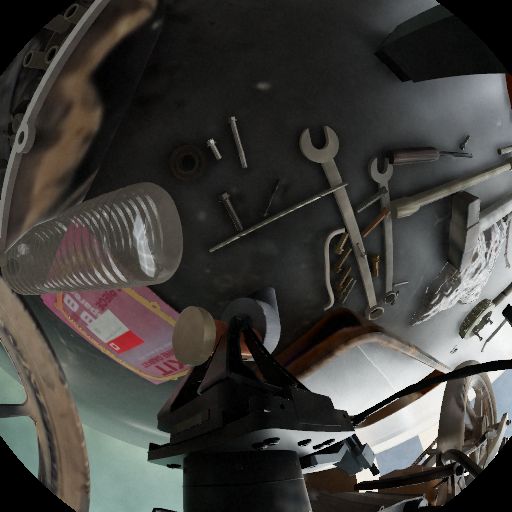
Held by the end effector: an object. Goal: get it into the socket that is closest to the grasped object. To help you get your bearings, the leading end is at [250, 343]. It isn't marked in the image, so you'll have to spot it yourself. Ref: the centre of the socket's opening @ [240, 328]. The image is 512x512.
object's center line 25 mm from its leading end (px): [228, 340]

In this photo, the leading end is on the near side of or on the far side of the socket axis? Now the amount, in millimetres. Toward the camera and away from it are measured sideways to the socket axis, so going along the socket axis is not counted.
17.6 mm to the near side
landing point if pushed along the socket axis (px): [253, 343]

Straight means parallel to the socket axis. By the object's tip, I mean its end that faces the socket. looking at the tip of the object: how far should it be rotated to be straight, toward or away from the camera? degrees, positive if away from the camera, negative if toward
+2°

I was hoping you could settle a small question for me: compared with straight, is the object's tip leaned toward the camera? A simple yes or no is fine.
Yes
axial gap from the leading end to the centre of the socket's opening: 3.7 mm
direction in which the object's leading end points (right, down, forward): [0.65, 0.38, 0.66]

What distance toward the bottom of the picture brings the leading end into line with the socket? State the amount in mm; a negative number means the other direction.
-11.9

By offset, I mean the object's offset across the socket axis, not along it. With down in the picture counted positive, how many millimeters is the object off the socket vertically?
11.9 mm

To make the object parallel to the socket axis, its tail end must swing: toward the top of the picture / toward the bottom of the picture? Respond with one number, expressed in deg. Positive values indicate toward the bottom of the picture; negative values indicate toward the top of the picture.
2

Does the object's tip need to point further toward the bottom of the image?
No
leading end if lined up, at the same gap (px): [237, 328]
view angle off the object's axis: 42°
